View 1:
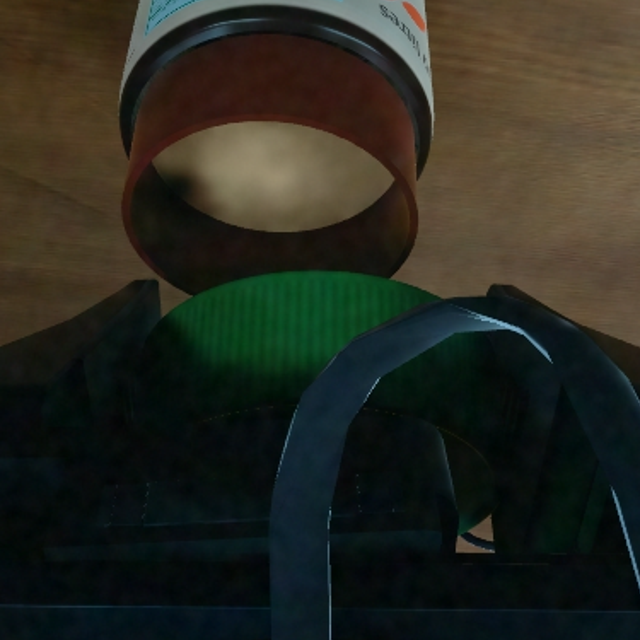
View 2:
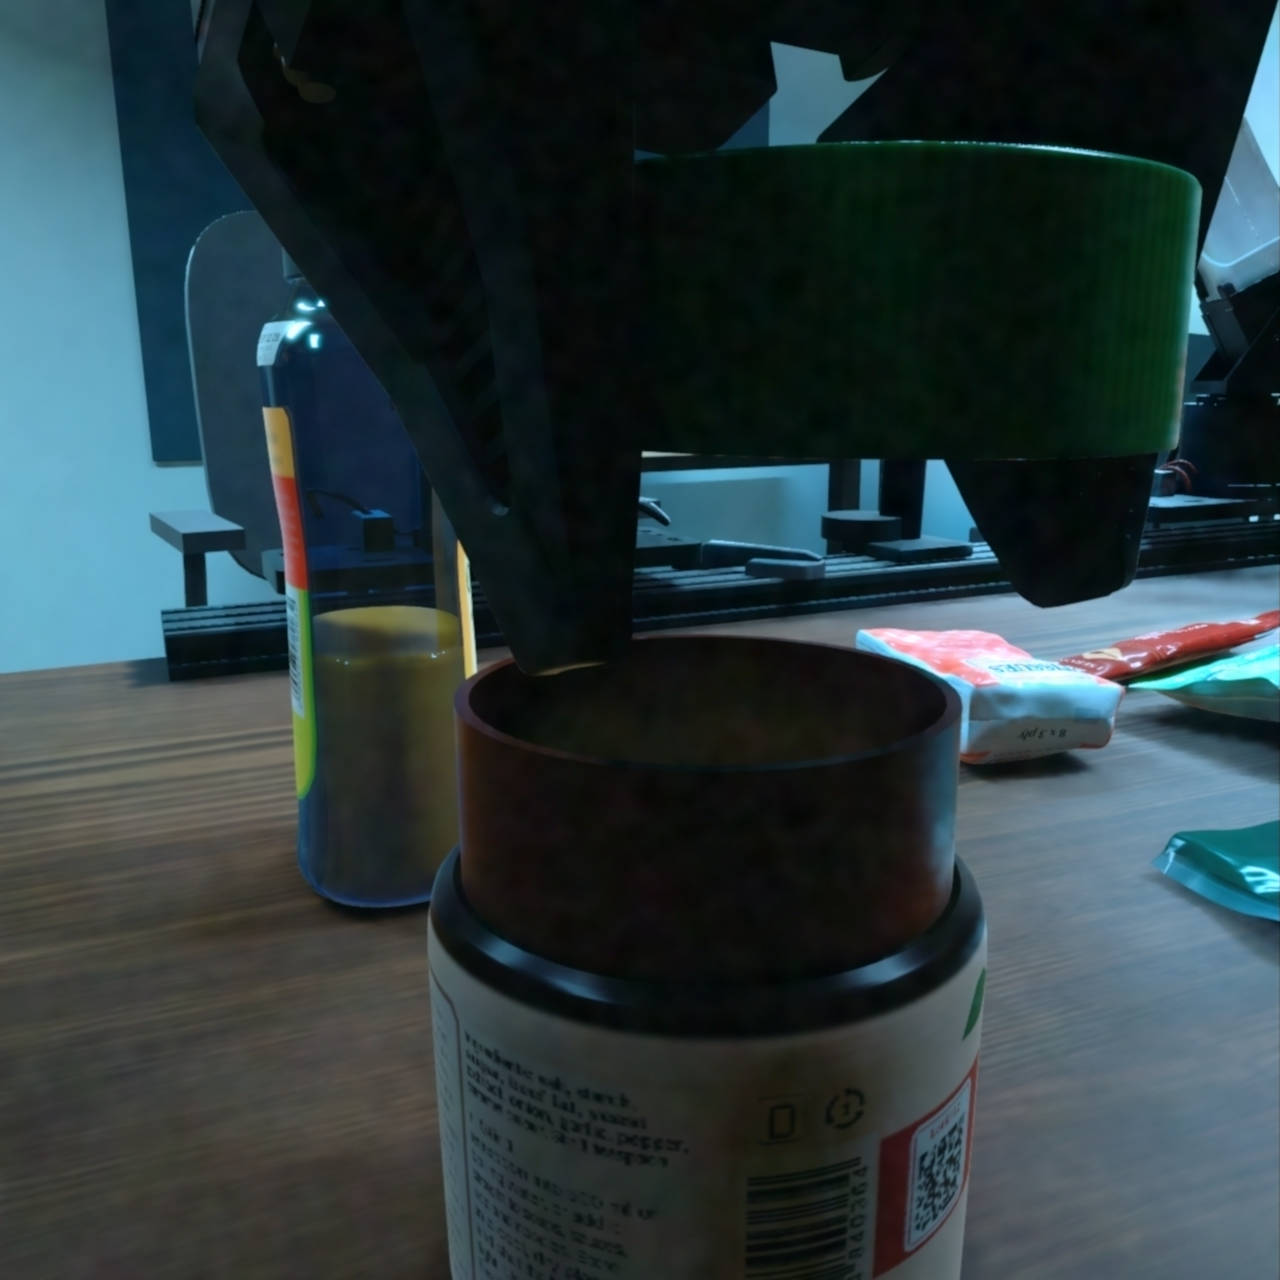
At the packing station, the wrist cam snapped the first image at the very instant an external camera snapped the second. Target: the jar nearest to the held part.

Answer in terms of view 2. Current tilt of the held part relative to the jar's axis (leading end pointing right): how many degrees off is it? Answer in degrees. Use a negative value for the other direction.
-1
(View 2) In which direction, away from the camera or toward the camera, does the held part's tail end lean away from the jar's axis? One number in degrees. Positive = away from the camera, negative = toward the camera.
0
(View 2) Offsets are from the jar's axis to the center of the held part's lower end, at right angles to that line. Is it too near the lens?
Yes
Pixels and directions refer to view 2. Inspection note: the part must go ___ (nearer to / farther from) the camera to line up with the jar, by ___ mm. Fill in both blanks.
Farther from, 2.0 mm
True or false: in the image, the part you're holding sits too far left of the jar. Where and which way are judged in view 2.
False
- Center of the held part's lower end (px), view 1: x=318, y=379
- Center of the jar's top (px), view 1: x=270, y=226
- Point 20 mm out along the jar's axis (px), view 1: x=264, y=306
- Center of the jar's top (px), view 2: x=704, y=687
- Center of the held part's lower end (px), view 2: x=836, y=437
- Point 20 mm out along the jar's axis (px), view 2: x=704, y=519
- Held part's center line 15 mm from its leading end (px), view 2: x=843, y=295
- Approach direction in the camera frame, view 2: [0.01, 0.97, 0.22]
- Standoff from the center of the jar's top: 29.3 mm
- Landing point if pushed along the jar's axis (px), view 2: x=828, y=695
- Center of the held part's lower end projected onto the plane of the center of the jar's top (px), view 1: x=321, y=260
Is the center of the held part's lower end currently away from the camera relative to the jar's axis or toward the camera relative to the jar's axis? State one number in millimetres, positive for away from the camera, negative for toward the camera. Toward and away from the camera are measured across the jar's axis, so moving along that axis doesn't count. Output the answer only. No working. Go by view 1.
9.9
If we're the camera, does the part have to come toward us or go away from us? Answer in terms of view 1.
toward us
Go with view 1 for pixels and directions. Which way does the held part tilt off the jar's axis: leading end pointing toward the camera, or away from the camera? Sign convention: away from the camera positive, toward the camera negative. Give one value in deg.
-1
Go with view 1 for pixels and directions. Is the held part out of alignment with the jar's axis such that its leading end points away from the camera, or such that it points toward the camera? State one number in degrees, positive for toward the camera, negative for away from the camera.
1
